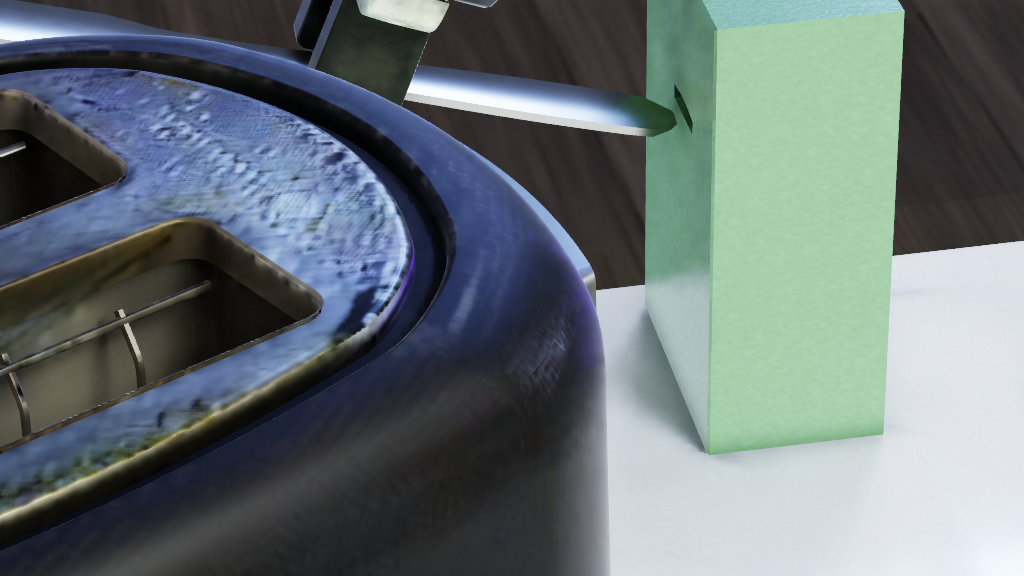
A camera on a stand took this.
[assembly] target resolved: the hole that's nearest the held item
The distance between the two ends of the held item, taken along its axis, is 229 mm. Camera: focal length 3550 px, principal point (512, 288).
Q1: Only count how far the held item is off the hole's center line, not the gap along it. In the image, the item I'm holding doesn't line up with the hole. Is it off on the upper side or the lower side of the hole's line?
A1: lower

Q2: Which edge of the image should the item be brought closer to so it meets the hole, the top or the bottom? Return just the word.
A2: top

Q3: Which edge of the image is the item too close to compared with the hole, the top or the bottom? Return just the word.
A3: bottom

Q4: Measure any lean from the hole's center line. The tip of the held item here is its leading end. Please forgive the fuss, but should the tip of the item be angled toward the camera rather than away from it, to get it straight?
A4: Yes

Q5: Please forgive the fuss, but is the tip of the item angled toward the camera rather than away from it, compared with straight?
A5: No

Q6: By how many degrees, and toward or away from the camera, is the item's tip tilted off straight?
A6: 6 degrees, away from the camera.

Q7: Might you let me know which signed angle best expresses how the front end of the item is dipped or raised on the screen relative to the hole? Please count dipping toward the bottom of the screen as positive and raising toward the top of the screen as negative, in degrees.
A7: +14°

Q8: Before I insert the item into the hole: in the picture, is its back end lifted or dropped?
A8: Lifted

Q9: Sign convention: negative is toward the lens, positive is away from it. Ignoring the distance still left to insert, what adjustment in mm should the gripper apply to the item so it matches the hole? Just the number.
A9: -7.8
